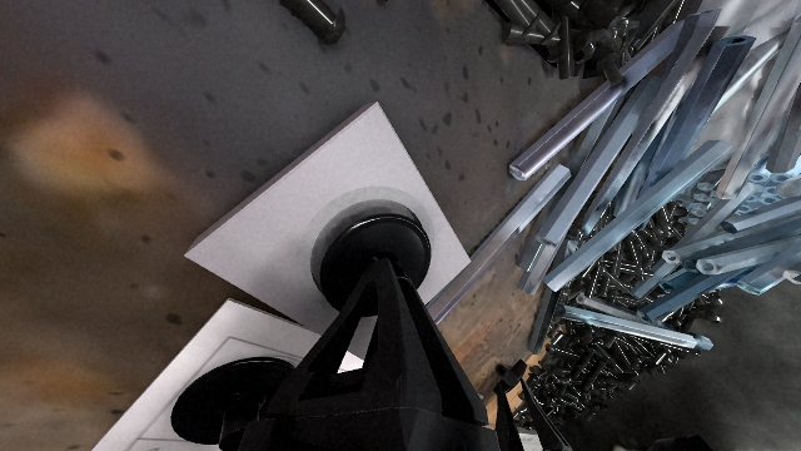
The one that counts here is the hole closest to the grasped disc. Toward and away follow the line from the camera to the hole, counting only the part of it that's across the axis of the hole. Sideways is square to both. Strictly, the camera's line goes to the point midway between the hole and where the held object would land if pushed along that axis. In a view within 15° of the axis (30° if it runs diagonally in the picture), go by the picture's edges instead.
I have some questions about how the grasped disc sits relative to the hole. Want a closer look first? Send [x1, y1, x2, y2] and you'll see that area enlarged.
[280, 160, 480, 360]
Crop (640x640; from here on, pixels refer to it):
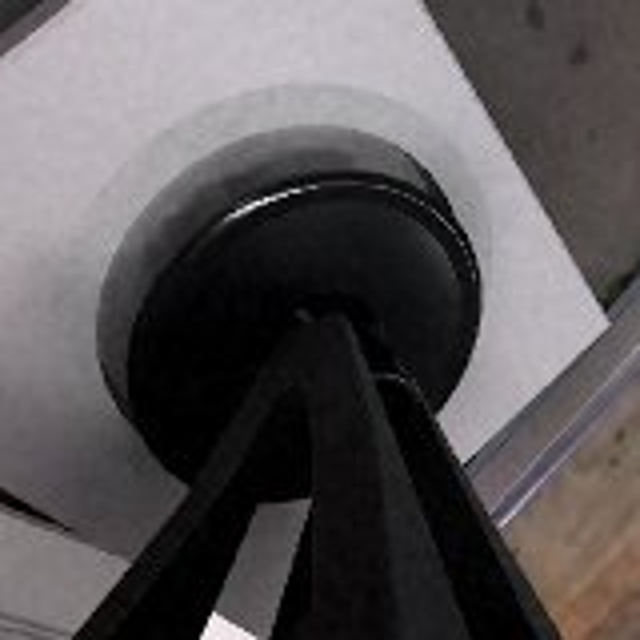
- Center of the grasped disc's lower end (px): (318, 342)
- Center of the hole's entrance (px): (299, 311)
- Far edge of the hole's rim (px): (379, 423)
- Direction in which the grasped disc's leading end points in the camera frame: [-0.43, -0.37, 0.82]
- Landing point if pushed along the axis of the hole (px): (316, 340)
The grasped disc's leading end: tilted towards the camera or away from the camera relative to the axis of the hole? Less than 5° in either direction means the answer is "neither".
neither
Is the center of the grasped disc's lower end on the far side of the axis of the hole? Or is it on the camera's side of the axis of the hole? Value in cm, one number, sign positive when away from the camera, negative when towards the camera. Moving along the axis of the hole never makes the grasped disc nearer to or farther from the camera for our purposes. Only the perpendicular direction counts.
0.9
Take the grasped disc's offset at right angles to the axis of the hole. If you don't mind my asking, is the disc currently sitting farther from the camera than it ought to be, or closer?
farther
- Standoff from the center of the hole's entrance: 0.1 cm
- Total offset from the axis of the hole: 0.9 cm
